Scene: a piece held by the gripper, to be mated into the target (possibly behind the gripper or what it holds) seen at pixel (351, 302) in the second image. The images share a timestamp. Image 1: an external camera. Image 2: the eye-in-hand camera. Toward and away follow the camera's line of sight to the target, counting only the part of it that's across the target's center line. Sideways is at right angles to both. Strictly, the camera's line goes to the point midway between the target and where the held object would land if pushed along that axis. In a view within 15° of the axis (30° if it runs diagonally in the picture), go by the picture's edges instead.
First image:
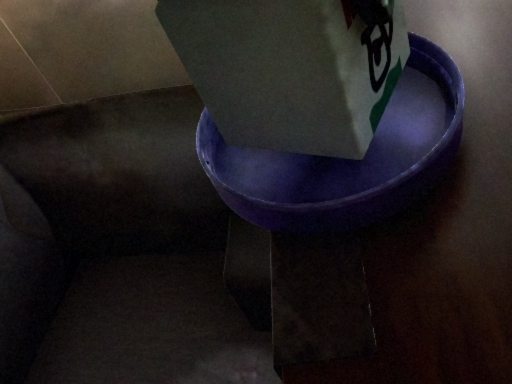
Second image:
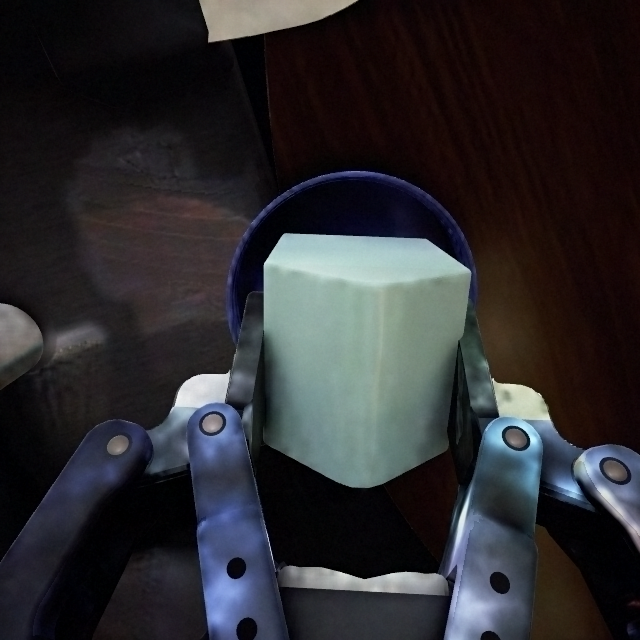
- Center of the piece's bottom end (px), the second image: [350, 304]
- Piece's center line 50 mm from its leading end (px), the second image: [358, 355]
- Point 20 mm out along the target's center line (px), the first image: [309, 57]

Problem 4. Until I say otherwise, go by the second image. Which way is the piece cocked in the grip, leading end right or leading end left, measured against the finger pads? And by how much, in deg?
Left, 1 degree
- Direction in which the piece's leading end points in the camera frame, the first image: [0.34, 0.62, 0.71]
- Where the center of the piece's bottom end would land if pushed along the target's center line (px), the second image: [350, 303]
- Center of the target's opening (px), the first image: [321, 104]
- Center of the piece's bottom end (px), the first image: [318, 100]
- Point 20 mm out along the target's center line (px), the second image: [357, 317]
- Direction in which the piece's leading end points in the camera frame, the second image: [0.02, -0.30, 0.95]
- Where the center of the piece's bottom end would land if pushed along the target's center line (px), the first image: [319, 104]

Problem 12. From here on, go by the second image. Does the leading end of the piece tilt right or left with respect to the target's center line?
Right

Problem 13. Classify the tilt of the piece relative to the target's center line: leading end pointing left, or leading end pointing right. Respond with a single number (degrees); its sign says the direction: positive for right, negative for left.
3

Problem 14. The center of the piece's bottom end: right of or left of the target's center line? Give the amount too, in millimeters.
Left, 0.7 mm

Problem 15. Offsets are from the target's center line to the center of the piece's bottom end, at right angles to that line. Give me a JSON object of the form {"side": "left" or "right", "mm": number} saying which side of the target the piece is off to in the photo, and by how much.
{"side": "left", "mm": 0.7}
